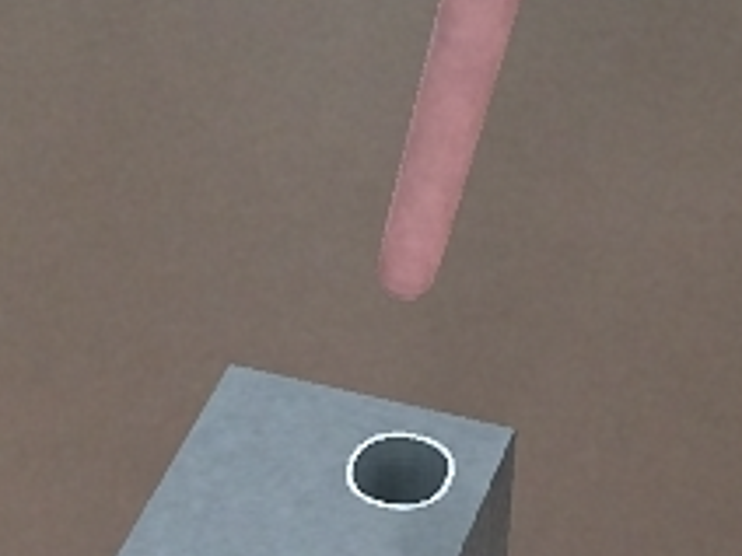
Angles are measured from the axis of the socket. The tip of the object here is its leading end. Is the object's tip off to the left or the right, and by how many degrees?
The left, 12°

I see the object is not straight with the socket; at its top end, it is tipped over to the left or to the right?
It is tipped to the right.

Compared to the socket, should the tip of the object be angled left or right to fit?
Right.

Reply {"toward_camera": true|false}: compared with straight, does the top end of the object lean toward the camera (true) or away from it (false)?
{"toward_camera": false}

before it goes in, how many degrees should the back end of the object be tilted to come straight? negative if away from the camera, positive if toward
+4°

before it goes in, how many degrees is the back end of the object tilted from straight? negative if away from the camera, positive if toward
-4°
